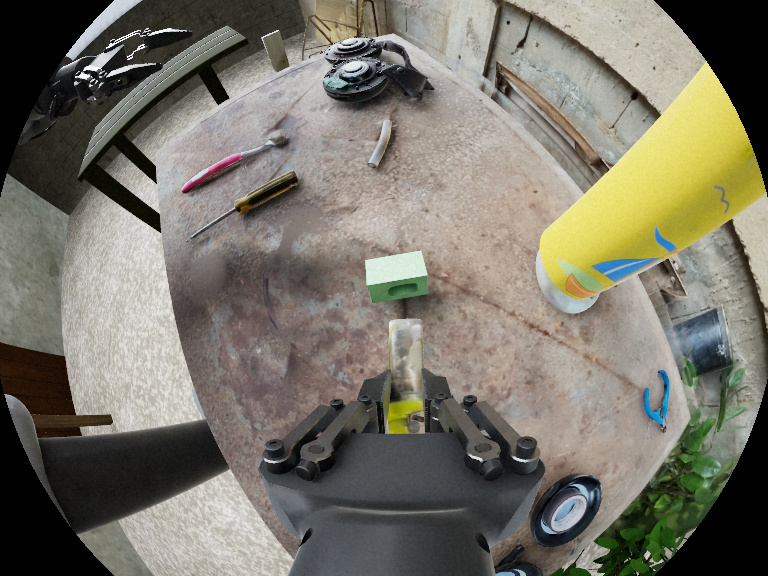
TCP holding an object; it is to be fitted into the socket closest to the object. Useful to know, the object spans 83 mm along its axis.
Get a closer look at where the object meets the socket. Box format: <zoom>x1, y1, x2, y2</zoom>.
<zoom>270, 260, 480, 470</zoom>
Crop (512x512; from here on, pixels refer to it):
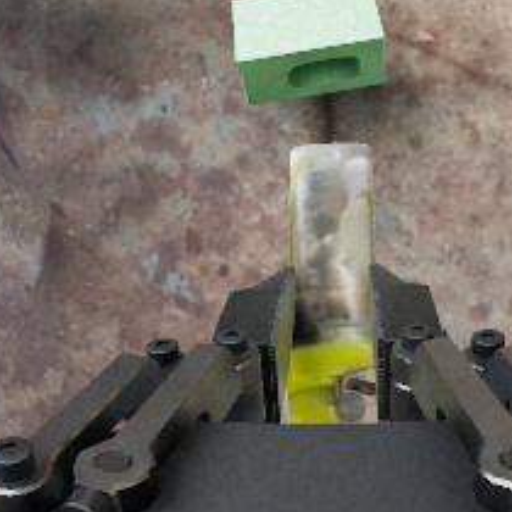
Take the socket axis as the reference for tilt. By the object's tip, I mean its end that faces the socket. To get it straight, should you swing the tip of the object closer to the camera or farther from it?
farther
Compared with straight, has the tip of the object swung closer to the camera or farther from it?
closer
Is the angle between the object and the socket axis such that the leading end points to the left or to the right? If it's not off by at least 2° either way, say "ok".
Right
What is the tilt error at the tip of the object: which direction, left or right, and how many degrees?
Right, 6.0°
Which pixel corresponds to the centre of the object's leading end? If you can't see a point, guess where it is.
(329, 150)
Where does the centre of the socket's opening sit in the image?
(324, 72)
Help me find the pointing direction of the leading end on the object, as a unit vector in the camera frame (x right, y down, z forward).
[0.01, -0.81, 0.59]
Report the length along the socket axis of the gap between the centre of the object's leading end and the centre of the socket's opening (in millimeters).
30.5
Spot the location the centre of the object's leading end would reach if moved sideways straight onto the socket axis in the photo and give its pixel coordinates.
(337, 148)
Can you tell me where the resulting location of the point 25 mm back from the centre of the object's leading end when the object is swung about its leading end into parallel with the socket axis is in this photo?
(340, 223)
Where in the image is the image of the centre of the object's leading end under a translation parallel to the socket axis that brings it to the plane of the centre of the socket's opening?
(317, 74)
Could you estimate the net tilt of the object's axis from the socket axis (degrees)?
6.8
